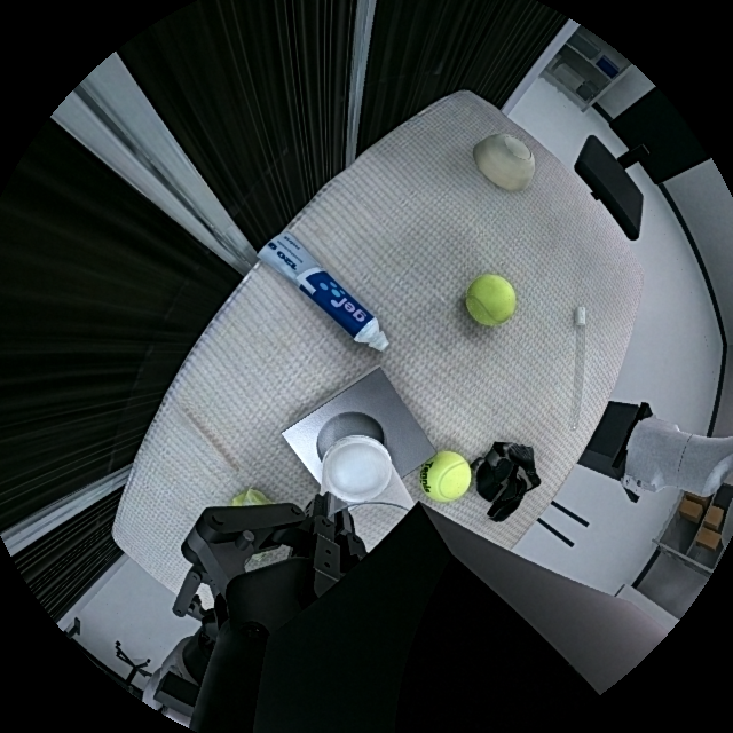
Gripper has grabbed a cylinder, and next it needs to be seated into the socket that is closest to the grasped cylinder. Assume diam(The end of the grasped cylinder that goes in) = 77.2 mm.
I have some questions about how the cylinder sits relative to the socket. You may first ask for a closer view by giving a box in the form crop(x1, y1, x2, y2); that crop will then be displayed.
crop(270, 360, 520, 610)
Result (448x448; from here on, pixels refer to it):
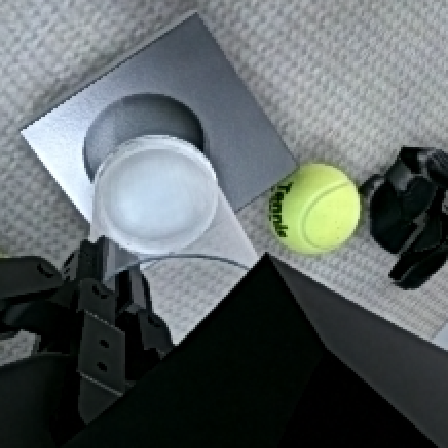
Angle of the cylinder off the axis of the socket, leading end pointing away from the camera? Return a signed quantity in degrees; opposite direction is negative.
-1.1
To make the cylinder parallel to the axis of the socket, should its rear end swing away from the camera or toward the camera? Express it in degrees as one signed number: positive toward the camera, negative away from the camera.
1.1
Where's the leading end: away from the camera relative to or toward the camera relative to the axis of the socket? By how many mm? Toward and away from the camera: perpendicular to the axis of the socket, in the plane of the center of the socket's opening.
Away, 23.1 mm
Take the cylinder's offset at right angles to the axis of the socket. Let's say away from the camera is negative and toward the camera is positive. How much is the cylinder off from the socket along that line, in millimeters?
-23.1 mm
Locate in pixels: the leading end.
(155, 193)
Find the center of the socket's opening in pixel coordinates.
(147, 155)
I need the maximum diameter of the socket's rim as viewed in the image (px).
127 px
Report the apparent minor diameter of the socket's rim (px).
119 px
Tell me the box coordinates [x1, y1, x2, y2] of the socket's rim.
[83, 93, 210, 212]
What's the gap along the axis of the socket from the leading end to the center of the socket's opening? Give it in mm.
Unclear from this far: probably 0 to 14 mm. A closer look would help.
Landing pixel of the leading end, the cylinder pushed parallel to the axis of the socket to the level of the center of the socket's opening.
(154, 188)
